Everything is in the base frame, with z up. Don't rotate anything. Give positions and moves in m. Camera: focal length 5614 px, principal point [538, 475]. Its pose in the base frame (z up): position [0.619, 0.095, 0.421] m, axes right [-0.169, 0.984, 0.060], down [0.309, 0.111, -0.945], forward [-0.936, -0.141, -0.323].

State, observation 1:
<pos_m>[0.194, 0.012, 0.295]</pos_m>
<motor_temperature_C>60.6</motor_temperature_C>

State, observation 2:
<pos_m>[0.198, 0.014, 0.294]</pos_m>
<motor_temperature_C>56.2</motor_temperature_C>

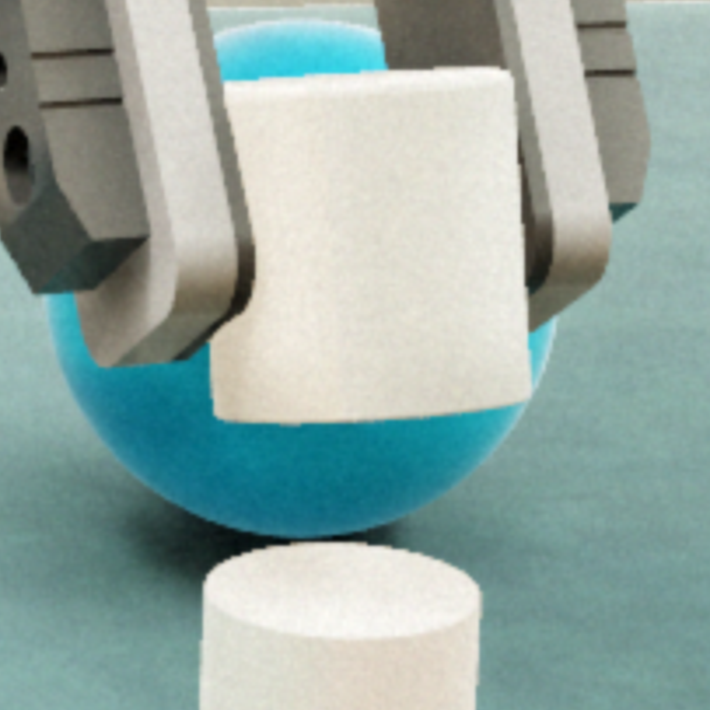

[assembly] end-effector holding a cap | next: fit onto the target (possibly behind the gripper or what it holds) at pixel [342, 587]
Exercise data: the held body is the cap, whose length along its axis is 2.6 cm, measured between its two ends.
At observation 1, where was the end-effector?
[0.194, 0.012, 0.295]
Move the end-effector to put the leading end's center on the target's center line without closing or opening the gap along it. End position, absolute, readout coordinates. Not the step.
[0.201, 0.013, 0.294]
